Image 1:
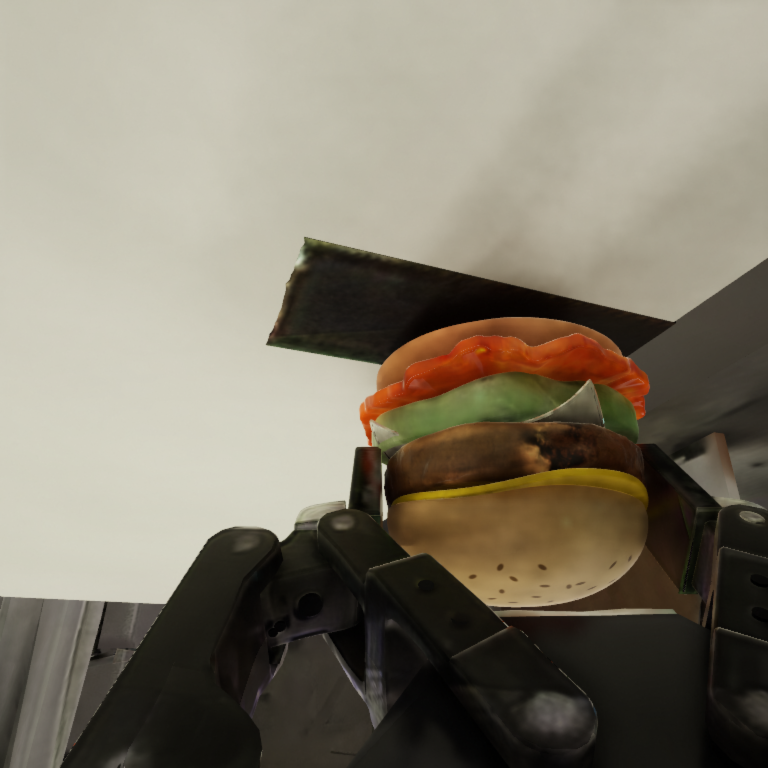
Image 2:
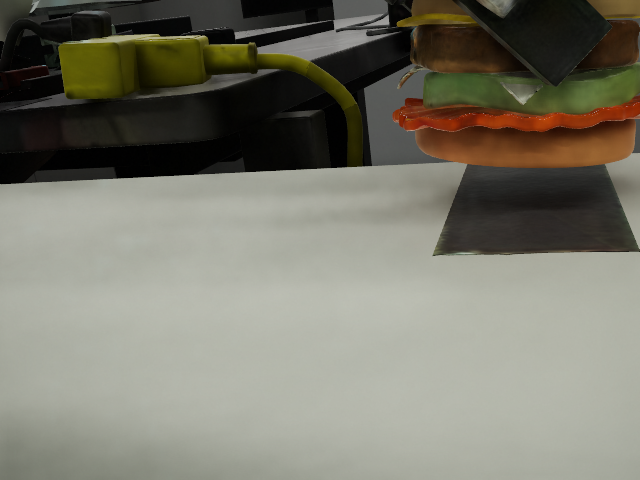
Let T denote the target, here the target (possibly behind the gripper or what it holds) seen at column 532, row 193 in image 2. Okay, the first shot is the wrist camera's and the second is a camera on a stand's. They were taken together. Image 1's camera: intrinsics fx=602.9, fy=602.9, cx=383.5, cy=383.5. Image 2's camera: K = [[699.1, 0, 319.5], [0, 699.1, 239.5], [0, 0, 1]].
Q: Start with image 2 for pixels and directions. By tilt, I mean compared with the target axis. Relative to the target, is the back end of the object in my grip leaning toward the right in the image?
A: Yes
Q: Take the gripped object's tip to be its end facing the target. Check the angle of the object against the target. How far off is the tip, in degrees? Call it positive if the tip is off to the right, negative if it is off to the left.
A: -5°
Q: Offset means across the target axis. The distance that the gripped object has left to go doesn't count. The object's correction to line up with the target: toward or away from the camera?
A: Toward
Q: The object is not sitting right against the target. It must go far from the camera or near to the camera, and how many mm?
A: Near to the camera, by 5.2 mm.
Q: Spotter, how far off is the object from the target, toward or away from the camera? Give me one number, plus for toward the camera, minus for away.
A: -5.2 mm
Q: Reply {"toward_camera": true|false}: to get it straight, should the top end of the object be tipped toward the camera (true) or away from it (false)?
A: {"toward_camera": true}
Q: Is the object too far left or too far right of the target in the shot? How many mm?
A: Left, 3.3 mm
